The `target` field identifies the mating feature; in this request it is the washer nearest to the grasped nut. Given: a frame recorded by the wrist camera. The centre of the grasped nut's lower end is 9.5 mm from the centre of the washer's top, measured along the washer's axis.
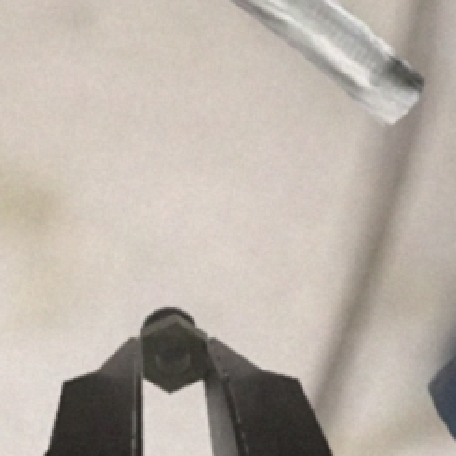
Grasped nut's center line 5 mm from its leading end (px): (172, 357)
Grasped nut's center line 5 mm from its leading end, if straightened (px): (172, 356)
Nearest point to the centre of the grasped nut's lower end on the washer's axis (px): (171, 354)
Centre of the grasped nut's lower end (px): (171, 347)
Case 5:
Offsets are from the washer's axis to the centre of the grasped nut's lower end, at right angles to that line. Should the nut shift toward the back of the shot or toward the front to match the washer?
Toward the back
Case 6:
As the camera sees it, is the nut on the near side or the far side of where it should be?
the near side
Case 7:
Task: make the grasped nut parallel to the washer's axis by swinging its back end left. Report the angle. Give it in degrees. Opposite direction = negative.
0
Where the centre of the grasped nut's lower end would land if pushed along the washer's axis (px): (170, 331)
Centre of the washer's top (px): (169, 338)
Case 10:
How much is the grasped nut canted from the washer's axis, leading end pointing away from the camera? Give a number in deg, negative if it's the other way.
-2
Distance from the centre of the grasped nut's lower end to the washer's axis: 0.2 cm
